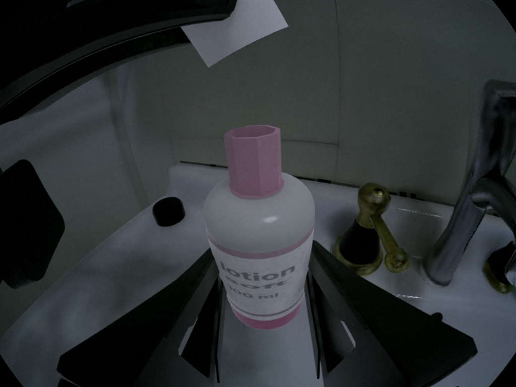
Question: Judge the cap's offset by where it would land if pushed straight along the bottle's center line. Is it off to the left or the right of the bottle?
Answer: right

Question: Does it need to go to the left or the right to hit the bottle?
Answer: left

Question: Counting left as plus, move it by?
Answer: 0.9 mm

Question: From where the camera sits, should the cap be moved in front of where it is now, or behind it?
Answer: behind

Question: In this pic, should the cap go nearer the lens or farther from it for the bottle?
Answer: Farther

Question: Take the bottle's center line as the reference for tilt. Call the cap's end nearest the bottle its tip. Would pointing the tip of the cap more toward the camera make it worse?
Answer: No

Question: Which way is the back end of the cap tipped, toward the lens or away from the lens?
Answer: Toward the lens

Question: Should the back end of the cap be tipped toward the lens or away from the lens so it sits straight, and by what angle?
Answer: Away from the lens, 9°

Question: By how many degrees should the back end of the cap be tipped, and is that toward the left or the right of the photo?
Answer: 24°, toward the right.

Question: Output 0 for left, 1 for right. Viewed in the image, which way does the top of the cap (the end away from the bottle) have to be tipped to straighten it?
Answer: 1

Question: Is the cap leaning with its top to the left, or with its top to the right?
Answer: Top to the left
